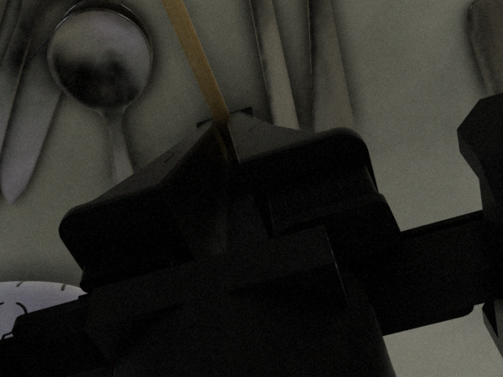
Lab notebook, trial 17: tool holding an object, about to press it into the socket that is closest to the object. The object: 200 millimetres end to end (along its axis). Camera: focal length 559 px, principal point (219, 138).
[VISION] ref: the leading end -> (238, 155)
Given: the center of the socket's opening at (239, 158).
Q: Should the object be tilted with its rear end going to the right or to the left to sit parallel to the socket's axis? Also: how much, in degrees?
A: right, 2°

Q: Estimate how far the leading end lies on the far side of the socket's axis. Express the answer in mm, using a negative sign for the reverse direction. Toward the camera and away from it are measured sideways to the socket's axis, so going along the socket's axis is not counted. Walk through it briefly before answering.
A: Leading end at (238, 155), socket at (239, 158)
Gap along the axis ≈ 0.6 mm
Pushed straight in, it lands at (238, 156)
Its miss has a component of 2.6 px further from the camera
Scale that way ≈ 1.47 px/mm
Offset = 2.6 / 1.47 = 1.8 mm
Final answer: 1.8
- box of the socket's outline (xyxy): [228, 149, 250, 167]
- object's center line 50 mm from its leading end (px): (190, 44)
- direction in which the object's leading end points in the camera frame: [0.32, 0.73, 0.60]
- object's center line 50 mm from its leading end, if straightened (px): (192, 36)
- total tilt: 6°
